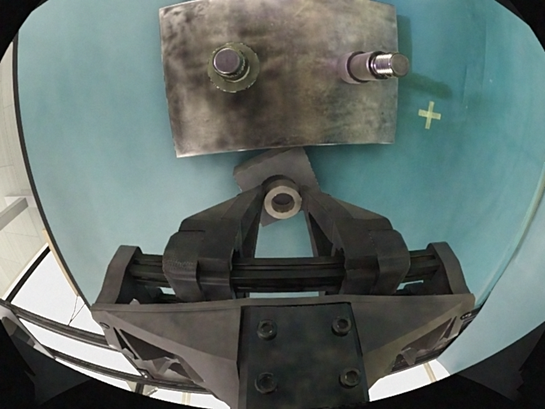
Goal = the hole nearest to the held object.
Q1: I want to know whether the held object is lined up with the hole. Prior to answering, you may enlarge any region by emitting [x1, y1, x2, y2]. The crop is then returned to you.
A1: [240, 150, 340, 250]
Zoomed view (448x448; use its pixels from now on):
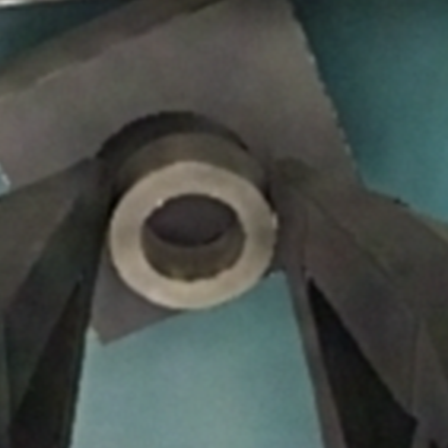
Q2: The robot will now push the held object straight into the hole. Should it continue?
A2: No. Swing the held object's rear end 5° right, pivoting on its leading end. Shift the held object 2.2 mm left. Then slide it straight in.
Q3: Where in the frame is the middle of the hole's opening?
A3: [172, 193]
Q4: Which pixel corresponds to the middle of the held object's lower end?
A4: [189, 205]
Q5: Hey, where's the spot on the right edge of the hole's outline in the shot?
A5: [257, 172]
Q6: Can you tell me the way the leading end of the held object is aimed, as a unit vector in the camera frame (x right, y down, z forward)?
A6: [-0.01, -0.51, 0.86]
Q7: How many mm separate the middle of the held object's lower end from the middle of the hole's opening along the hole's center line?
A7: 5.6 mm
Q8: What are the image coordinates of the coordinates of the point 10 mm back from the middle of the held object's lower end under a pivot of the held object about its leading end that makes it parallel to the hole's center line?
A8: [197, 235]
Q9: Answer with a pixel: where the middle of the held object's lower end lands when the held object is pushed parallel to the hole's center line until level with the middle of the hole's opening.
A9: [185, 189]
